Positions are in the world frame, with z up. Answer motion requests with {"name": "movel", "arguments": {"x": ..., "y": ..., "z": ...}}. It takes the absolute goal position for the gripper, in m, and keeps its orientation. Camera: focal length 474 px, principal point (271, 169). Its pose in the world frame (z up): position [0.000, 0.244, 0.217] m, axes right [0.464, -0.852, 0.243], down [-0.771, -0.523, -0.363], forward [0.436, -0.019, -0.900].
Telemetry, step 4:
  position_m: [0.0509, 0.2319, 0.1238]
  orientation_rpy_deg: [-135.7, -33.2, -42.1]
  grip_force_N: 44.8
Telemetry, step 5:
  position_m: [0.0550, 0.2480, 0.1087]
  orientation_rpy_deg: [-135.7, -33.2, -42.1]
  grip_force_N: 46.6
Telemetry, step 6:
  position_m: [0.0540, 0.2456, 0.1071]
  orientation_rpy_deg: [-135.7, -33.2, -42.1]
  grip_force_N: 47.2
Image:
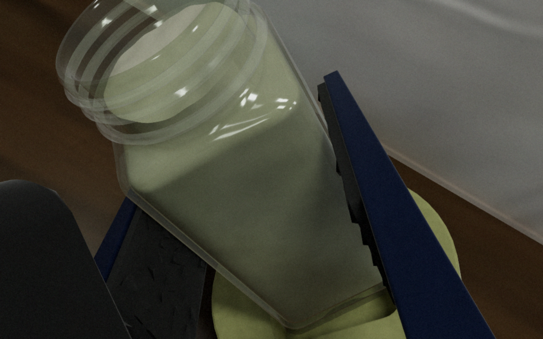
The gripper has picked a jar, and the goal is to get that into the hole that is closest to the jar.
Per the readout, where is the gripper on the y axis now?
0.2456
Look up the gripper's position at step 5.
[0.0550, 0.2480, 0.1087]
